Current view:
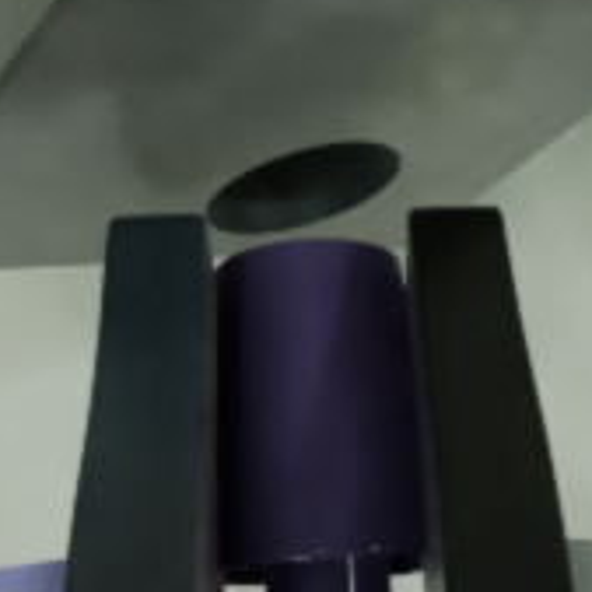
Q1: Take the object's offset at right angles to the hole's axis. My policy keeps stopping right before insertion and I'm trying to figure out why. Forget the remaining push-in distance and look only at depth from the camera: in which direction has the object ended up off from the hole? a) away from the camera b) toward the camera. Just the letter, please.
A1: b

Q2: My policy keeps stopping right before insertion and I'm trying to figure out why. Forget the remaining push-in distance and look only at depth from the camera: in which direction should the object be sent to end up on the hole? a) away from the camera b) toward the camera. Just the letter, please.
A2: a

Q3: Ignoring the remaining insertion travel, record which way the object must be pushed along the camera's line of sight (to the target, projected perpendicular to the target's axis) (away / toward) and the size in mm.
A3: Away, 9.7 mm

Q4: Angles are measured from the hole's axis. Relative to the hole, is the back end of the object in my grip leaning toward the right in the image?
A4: No

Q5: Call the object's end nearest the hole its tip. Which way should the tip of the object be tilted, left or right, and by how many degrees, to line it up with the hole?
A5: Left, 12.2 degrees

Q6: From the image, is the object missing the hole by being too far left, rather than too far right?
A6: Yes

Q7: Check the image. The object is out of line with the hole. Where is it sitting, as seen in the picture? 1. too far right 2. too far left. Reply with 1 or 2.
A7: 2

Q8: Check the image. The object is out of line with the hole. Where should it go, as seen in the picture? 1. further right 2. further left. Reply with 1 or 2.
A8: 1
